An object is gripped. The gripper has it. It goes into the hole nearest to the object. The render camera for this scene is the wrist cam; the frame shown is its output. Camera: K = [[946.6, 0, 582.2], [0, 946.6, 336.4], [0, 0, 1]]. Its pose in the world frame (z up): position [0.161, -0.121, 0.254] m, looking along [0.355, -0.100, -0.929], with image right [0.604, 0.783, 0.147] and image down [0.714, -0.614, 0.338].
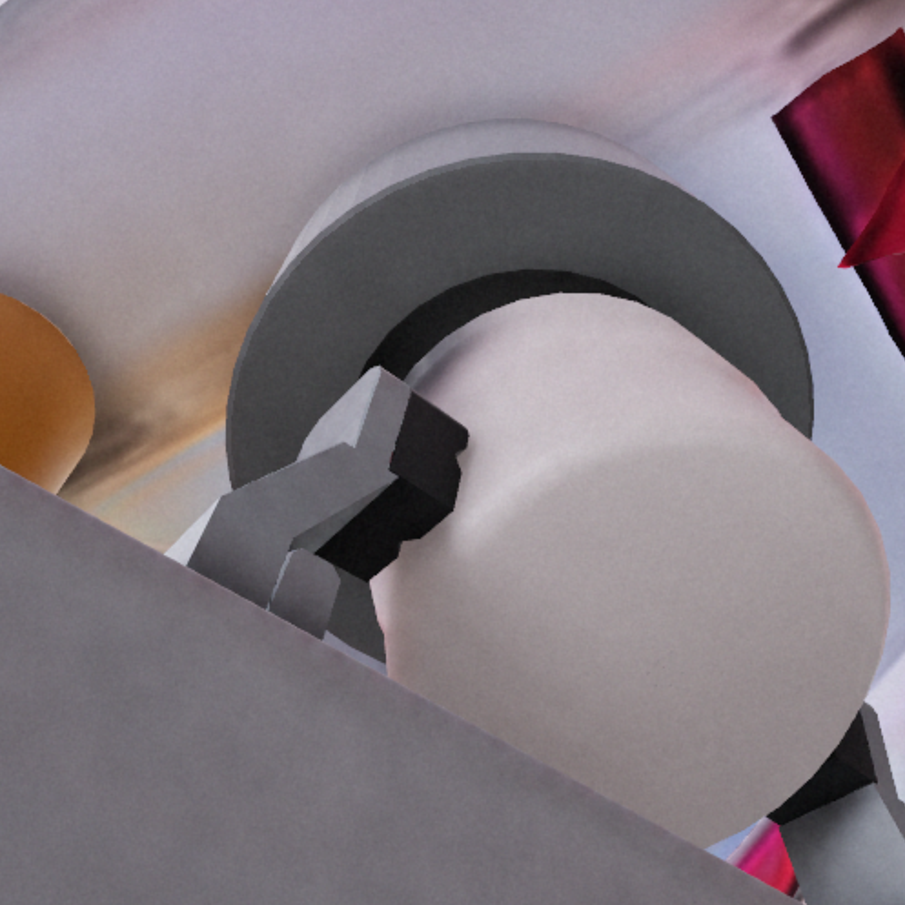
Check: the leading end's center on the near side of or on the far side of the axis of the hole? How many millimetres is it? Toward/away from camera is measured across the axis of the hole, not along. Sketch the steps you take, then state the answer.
Leading end at (565, 484), hole at (533, 448)
Gap along the axis ≈ 19.2 mm
Pushed straight in, it lands at (553, 437)
Its miss has a component of 5.6 px to the near side
Scale that way ≈ 4.47 px/mm
Offset = 5.6 / 4.47 = 1.3 mm
So: near side, 1.3 mm
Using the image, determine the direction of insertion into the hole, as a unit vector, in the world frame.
[0.00, 0.00, -1.00]
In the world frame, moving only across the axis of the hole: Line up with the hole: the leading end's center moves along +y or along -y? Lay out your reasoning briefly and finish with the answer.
Move right ≈ -4.4 mm, along [0.44, 0.90, 0.00]
Move to the far side ≈ 1.3 mm, along [0.90, -0.44, 0.00]
y: -4.4 × 0.9 + 1.3 × -0.44 = -4.5 mm
So: -y
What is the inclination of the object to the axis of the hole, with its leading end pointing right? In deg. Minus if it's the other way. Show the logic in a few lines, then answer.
Leading end at (565, 484)
50 mm back along its center line: (651, 645)
If it were straight, that would be at (614, 666)
The difference has a component of 40.3 px right
At about 7.56 px/mm, that's 40.3 / 7.56 = 5.3 mm
Its tail end leans asin(5.3 / 50) = 6° that way, so its leading end points left
So: -6
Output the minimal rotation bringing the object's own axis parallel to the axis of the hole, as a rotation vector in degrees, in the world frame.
[6, -1, 0]
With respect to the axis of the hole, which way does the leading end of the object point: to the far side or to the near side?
far side
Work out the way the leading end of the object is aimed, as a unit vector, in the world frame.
[-0.02, -0.11, -0.99]
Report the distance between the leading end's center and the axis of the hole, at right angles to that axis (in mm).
4.6 mm
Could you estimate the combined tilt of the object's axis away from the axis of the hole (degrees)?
6°
